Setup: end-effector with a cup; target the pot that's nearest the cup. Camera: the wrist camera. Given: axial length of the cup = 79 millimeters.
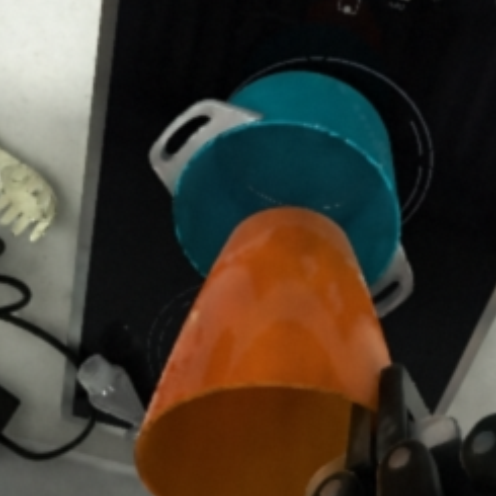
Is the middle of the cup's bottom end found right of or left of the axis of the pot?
Right

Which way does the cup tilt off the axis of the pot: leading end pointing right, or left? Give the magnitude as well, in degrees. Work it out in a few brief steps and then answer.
Leading end at [289, 252]
50 mm back along its center line: [280, 370]
If it were straight, that would be at [268, 357]
The difference has a component of 14.8 px right
At about 3.08 px/mm, that's 14.8 / 3.08 = 4.8 mm
Its rear end leans asin(4.8 / 50) = 6° that way, so its leading end points left
Final answer: 6° left

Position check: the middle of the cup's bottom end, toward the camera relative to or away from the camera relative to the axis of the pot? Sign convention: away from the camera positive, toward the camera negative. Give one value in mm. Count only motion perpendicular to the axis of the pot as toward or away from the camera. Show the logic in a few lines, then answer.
Leading end at [289, 252], pot at [284, 223]
Gap along the axis ≈ 42.0 mm
Pushed straight in, it lands at [301, 193]
Its miss has a component of 32.8 px toward the camera
Scale that way ≈ 1.7 px/mm
Offset = 32.8 / 1.7 = 19.3 mm
Final answer: -19.3

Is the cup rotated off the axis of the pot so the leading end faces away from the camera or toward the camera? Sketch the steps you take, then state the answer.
If it were straight, the cup would be seen about 41° from end-on
It's seen about 47° from end-on
Its rear end leans 47 - 41 = 6° away from the camera, so its leading end points toward the camera
Final answer: Toward
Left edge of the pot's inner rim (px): [175, 200]
